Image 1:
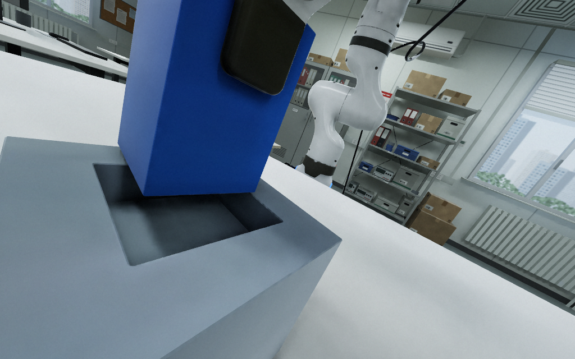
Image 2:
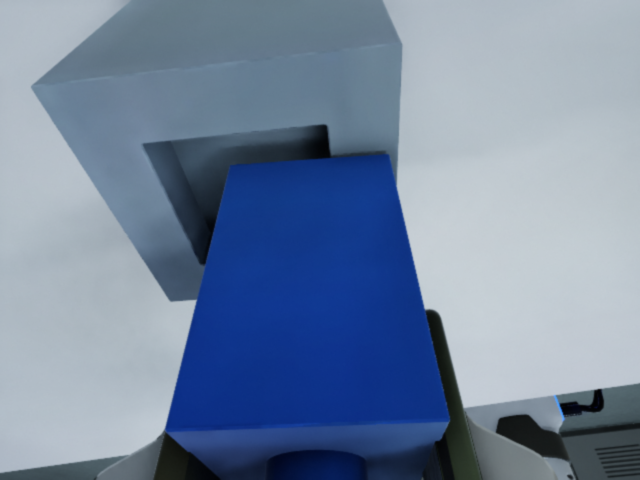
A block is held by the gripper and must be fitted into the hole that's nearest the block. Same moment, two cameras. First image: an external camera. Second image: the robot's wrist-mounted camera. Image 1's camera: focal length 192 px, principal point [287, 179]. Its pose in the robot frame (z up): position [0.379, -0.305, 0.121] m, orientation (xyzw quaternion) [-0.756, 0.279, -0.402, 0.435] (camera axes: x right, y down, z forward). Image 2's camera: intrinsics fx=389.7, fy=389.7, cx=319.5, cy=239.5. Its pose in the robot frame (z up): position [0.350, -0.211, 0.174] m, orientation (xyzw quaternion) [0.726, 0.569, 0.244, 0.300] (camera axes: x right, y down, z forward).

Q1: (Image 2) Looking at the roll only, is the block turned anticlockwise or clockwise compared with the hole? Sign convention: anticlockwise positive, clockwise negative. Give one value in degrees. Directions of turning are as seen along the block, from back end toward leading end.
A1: -2
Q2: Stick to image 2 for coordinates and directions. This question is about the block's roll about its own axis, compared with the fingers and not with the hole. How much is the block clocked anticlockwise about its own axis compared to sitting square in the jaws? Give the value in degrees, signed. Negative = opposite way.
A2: -1
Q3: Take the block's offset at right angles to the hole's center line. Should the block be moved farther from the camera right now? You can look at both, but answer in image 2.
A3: No
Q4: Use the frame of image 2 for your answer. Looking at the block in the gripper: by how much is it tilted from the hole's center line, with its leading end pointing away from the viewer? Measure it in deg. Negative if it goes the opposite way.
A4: -1
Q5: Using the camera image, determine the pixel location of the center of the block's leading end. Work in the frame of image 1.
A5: [189, 169]
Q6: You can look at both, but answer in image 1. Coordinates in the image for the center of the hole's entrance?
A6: [196, 194]
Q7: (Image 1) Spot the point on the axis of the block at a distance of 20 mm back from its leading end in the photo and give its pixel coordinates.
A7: [201, 127]
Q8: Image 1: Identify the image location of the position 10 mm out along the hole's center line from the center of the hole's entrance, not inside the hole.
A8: [202, 171]
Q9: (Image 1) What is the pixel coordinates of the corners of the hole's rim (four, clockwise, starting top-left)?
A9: [91, 162], [221, 168], [283, 221], [129, 266]
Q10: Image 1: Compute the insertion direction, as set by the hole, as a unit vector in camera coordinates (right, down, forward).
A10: [-0.37, 0.88, 0.30]
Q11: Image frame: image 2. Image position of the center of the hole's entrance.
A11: [254, 206]
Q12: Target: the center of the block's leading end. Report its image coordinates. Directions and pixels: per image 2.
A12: [315, 217]
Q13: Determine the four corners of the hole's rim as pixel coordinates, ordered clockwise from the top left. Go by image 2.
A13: [140, 143], [327, 123], [341, 254], [201, 266]
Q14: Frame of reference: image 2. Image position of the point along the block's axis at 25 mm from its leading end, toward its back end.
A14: [315, 280]
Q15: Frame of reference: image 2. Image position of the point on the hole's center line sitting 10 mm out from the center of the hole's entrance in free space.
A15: [250, 228]
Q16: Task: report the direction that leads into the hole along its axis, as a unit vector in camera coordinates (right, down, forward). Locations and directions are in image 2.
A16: [-0.01, -0.71, 0.70]
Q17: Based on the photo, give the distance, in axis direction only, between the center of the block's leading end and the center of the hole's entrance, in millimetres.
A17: 2 mm
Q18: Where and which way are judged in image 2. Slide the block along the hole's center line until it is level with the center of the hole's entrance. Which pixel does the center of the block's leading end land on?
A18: [315, 213]
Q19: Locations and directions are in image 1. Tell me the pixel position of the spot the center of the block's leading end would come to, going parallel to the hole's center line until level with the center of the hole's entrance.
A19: [189, 173]
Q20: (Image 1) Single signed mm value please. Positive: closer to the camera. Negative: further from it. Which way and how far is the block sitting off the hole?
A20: -19
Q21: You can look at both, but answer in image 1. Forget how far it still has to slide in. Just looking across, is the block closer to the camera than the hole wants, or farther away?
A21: farther away
